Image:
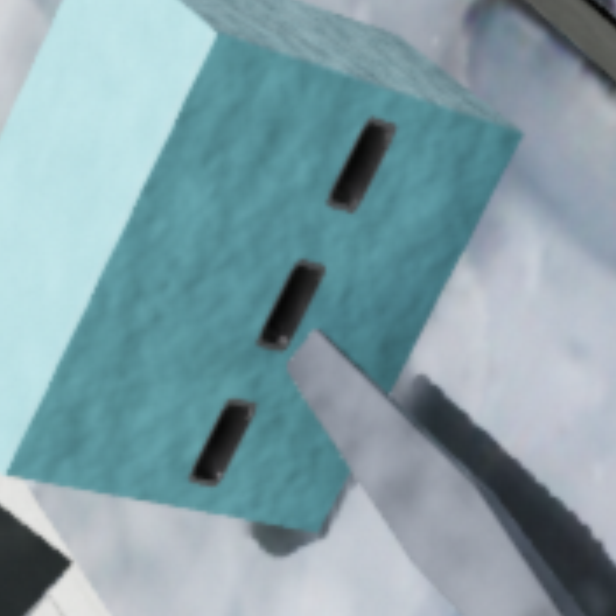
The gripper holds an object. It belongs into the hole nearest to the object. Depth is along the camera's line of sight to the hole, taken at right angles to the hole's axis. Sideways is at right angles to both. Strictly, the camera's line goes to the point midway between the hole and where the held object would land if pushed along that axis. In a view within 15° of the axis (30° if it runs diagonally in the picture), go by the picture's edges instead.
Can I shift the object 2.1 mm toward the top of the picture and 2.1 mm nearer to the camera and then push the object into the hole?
No. Swing the object's rear end 4 degrees toward the top of the picture, pivoting on its leading end. Turn it 13 degrees anticlockwise, as seen from its rear end. Then make that move, and push it straight in.
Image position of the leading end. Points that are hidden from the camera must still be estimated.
(302, 348)
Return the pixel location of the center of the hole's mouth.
(291, 305)
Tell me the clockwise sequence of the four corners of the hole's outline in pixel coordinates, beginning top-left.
(296, 264), (324, 271), (286, 346), (258, 340)
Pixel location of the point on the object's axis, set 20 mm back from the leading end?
(400, 465)
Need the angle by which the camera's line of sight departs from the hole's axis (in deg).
42
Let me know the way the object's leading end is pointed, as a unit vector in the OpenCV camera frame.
[-0.48, -0.51, 0.71]
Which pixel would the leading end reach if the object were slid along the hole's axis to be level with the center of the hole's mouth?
(287, 333)
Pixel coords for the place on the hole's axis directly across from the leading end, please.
(306, 320)
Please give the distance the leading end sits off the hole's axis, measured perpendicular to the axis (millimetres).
3.0
